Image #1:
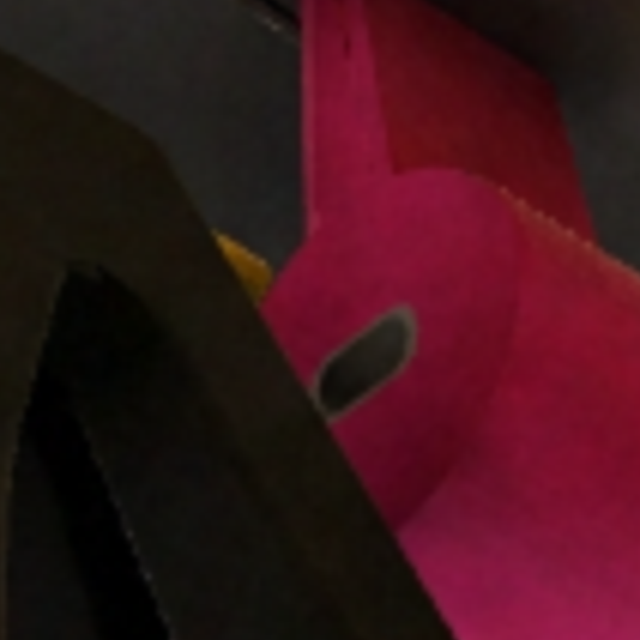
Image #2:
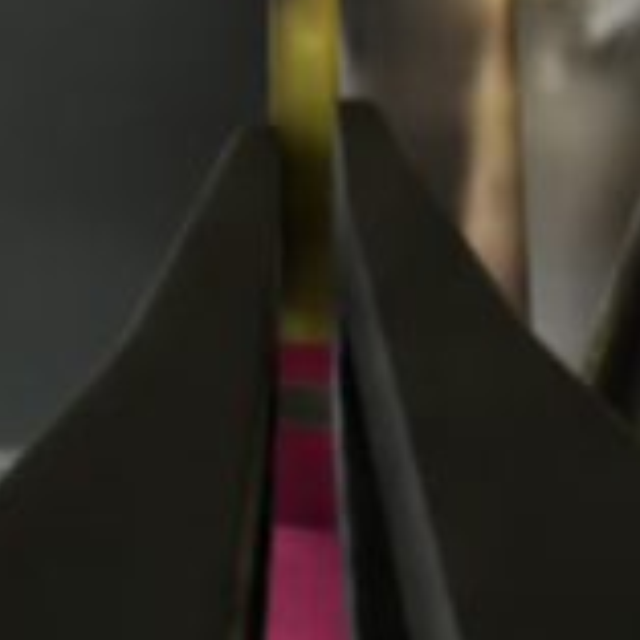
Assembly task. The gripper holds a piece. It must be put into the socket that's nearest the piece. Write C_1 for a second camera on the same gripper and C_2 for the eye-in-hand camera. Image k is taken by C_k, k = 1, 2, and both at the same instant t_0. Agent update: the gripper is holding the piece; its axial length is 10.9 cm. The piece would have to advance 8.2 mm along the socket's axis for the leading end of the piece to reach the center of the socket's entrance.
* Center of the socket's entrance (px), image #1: [362, 365]
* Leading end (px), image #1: [240, 303]
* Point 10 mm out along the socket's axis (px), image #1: [216, 282]
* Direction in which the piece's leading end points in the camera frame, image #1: [0.71, 0.53, 0.47]
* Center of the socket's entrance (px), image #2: [305, 404]
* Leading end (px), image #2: [304, 334]
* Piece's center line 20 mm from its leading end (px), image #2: [308, 130]
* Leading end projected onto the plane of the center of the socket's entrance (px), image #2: [302, 405]
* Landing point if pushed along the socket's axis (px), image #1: [359, 370]
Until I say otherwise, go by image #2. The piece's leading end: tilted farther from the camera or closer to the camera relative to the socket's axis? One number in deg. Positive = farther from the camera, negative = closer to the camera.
-3
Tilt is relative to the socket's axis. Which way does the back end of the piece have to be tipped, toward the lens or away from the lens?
Toward the lens
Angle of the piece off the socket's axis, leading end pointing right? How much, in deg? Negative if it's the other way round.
0
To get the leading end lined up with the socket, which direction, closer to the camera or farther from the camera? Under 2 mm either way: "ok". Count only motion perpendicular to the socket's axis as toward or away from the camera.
ok
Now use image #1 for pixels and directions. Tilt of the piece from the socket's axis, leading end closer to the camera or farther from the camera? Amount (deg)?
3° closer
